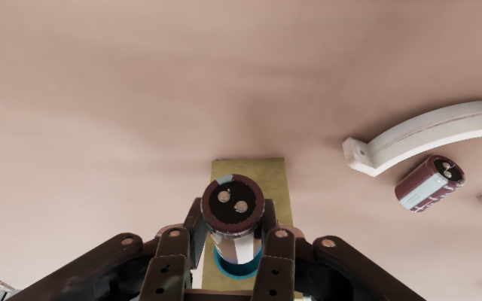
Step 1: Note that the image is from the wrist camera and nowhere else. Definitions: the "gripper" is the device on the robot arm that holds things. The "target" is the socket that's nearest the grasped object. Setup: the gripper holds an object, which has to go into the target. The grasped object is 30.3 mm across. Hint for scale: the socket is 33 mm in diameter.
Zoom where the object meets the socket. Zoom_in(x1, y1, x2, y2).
zoom_in(140, 121, 320, 301)
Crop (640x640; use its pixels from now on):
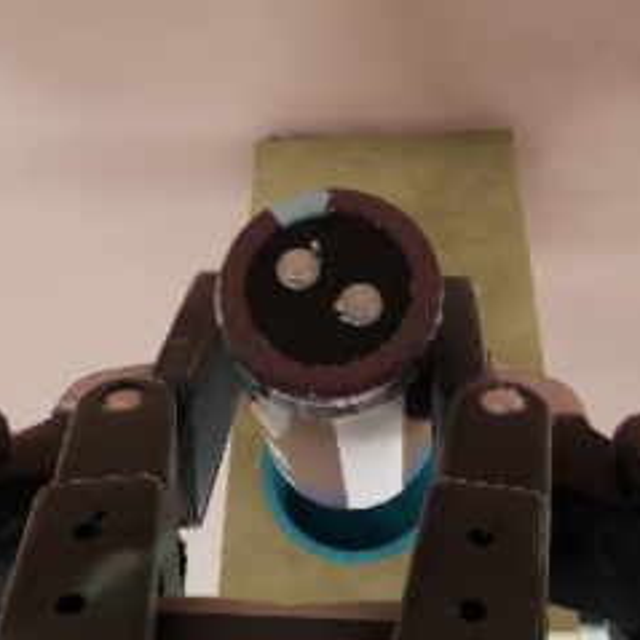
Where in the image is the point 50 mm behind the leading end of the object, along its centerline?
[333, 314]
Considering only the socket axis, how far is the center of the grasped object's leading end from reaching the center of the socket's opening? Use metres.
0.0131 m
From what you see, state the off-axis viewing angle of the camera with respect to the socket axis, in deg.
20.7°
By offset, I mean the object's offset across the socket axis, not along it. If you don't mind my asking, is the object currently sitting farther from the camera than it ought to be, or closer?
farther
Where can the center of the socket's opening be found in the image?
[356, 460]
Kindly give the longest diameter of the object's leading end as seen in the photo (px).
168 px
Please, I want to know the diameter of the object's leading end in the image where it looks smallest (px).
164 px
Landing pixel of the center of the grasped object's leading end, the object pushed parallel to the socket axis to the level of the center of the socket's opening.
[356, 450]
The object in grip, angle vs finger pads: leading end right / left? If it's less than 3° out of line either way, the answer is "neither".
neither
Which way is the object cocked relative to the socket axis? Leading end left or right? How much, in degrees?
left, 1.0°
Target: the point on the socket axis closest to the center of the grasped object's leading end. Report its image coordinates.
[350, 433]
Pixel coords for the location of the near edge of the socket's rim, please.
[376, 548]
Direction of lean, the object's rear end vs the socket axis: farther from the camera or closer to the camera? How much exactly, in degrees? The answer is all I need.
closer, 5.5°
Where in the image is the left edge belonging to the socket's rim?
[272, 481]
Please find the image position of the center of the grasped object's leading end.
[350, 423]
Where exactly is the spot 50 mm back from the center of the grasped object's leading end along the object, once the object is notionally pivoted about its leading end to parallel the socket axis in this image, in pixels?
[320, 286]
